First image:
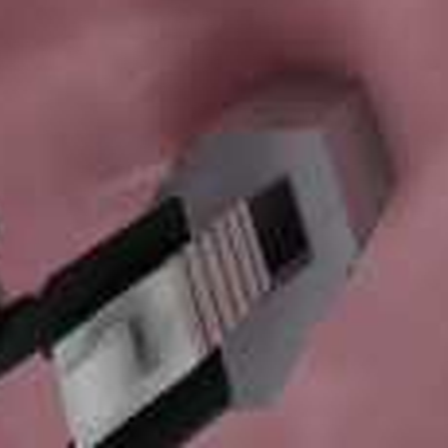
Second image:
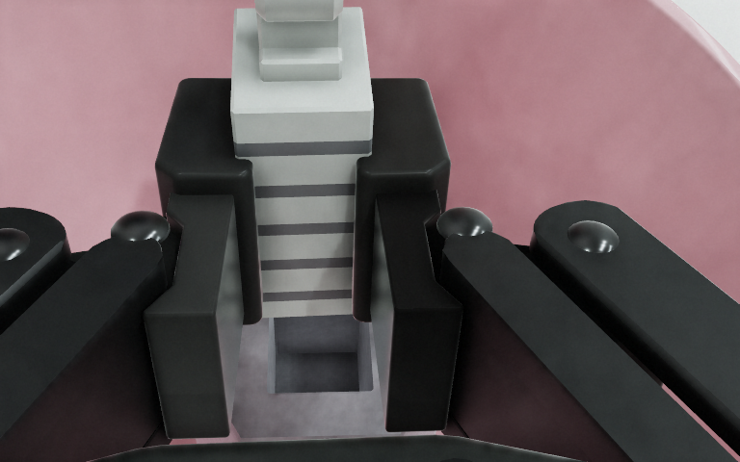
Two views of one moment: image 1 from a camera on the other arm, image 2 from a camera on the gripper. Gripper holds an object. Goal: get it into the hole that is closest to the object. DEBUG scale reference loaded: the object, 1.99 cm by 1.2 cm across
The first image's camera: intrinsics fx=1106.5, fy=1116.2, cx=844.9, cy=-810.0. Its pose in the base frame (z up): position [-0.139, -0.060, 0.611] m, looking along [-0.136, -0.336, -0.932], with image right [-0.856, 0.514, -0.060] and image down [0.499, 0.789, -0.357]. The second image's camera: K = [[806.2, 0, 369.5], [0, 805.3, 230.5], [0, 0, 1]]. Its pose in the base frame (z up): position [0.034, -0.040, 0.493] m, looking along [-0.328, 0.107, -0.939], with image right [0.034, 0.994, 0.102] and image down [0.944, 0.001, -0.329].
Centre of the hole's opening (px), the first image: x=231, y=265
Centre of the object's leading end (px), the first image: x=188, y=293
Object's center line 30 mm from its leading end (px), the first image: x=119, y=361
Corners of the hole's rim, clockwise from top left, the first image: x=146, y=270, x=287, y=171, x=314, y=261, x=171, y=368
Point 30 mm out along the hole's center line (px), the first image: x=193, y=314
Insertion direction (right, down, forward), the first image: [-0.26, 0.54, 0.80]
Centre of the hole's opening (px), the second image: x=319, y=322
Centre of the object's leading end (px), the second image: x=305, y=244
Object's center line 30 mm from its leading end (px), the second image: x=299, y=36
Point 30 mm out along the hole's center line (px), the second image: x=321, y=161
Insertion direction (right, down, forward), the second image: [-0.06, 0.67, 0.74]
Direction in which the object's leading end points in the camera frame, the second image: [-0.05, 0.61, 0.79]
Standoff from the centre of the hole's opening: 19 mm
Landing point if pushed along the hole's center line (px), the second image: x=305, y=337
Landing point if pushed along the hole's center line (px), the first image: x=213, y=264

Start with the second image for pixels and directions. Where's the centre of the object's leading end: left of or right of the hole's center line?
Left

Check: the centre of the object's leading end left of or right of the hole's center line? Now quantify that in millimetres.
Left, 2 mm

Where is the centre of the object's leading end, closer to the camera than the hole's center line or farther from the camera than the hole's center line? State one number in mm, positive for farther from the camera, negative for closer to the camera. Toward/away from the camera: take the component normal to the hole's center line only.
-2

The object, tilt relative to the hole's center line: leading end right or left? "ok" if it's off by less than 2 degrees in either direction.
ok

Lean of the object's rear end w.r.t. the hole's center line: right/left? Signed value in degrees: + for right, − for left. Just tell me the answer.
-1

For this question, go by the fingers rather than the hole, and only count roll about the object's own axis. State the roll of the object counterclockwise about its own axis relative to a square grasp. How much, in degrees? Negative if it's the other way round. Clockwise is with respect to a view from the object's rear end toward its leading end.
1

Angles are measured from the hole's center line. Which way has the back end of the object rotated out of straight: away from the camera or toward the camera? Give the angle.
Toward the camera, 4°
